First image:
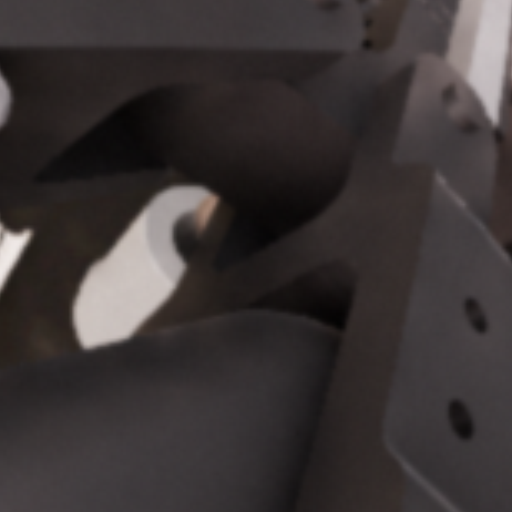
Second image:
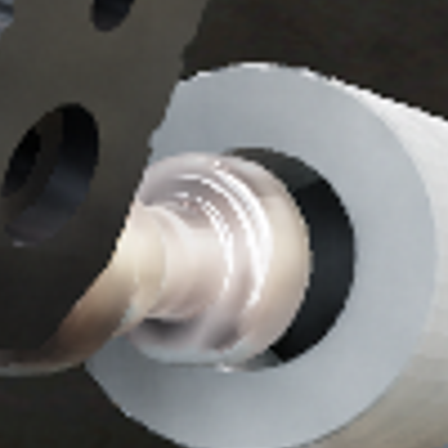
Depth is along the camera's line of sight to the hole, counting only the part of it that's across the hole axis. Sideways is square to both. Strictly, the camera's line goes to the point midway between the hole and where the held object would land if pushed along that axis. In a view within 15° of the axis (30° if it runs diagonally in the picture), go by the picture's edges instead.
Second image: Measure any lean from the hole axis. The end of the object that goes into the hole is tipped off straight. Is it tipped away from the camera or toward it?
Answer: toward
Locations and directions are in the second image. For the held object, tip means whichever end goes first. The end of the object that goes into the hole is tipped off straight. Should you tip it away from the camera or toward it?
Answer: away
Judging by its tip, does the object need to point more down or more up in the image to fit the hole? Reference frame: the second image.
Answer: down
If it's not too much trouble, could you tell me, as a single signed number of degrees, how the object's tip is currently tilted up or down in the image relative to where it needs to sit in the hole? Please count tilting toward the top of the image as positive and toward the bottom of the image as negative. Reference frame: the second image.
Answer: +6°
